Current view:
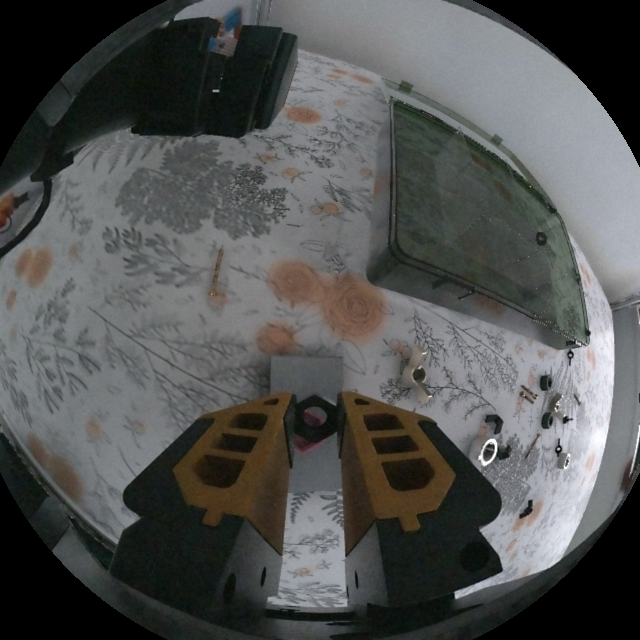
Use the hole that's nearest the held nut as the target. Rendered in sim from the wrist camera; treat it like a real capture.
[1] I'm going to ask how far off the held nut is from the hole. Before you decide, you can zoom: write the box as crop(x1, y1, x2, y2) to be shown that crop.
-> crop(200, 280, 380, 460)
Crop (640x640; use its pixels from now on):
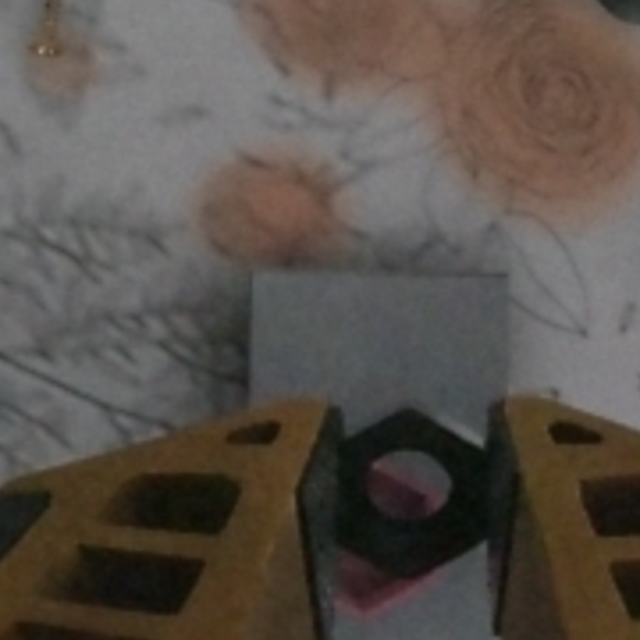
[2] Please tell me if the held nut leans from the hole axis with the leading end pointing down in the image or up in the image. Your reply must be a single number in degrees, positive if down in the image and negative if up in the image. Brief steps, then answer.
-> Leading end at x=409, y=477
10 mm back along its center line: x=407, y=496
If it were straight, that would be at x=426, y=492
The difference has a component of 4.5 px down in the image
At about 9.02 px/mm, that's 4.5 / 9.02 = 0.5 mm
Its back end leans asin(0.5 / 10) = 3° that way, so its leading end points up in the image
=> -3
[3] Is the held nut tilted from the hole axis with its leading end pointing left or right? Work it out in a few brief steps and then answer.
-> Leading end at x=409, y=477
10 mm back along its center line: x=407, y=496
If it were straight, that would be at x=426, y=492
The difference has a component of 19.0 px left
At about 9.25 px/mm, that's 19.0 / 9.25 = 2.1 mm
Its back end leans asin(2.1 / 10) = 12° that way, so its leading end points right
=> Right
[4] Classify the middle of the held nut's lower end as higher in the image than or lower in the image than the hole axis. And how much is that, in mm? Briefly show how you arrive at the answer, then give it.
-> Leading end at x=409, y=477, hole at x=364, y=539
Gap along the axis ≈ 33.4 mm
Pushed straight in, it lands at x=369, y=444
Its miss has a component of 95.2 px up in the image
Scale that way ≈ 6.19 px/mm
Offset = 95.2 / 6.19 = 15.4 mm
=> Higher, 15.4 mm
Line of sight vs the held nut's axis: 12 degrees
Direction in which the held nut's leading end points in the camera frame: [0.00, 0.17, 0.98]
